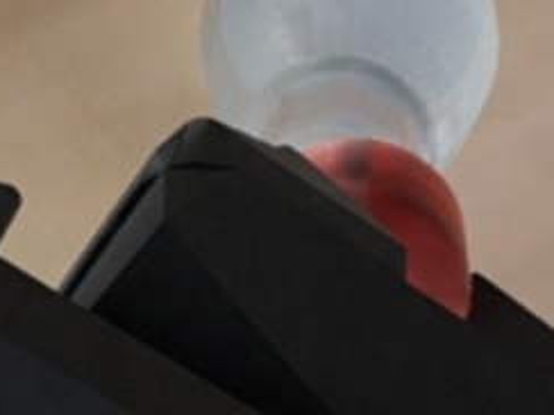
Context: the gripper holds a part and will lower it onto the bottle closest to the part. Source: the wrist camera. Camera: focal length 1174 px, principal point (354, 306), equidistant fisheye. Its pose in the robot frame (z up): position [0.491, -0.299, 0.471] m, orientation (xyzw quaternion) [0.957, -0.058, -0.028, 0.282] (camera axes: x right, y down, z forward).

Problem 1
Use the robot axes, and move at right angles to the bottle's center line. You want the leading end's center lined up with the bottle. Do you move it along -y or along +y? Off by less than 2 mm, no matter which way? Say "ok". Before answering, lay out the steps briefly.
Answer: Move right ≈ -3.7 mm, along [0.98, -0.18, 0.00]
Move farther from the camera ≈ -3.5 mm, along [-0.18, -0.98, 0.00]
y: -3.7 × -0.18 + -3.5 × -0.98 = 4.1 mm
Answer: +y
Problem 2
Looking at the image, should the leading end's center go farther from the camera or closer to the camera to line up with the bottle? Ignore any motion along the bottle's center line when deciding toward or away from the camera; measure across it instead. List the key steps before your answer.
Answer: Leading end at (356, 240), bottle at (334, 190)
Gap along the axis ≈ 8.8 mm
Pushed straight on, it lands at (357, 211)
Its miss has a component of 20.5 px farther from the camera
Scale that way ≈ 5.82 px/mm
Offset = 20.5 / 5.82 = 3.5 mm
Answer: Closer
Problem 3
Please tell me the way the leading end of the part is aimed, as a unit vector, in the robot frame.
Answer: [0.00, -0.01, -1.00]
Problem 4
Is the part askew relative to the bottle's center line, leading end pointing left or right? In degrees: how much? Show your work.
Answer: Leading end at (356, 240)
10 mm back along its center line: (355, 275)
If it were straight, that would be at (355, 275)
The difference has a component of 0.2 px right
At about 7.21 px/mm, that's 0.2 / 7.21 = 0.0 mm
Its rear end leans asin(0.0 / 10) = 0° that way
Answer: 0 degrees
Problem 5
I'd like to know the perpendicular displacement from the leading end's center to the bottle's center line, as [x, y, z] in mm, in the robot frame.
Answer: [-3.0, 4.1, 0.0]
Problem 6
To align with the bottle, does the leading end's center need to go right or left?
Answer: Left
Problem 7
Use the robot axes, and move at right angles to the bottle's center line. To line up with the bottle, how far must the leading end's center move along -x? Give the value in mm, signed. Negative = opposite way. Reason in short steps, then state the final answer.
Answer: Move right ≈ -3.7 mm, along [0.98, -0.18, 0.00]
Move farther from the camera ≈ -3.5 mm, along [-0.18, -0.98, 0.00]
x: -3.7 × 0.98 + -3.5 × -0.18 = -3.0 mm
Answer: 3.0
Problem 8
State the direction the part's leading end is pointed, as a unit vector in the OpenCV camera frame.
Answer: [0.02, -0.54, 0.84]
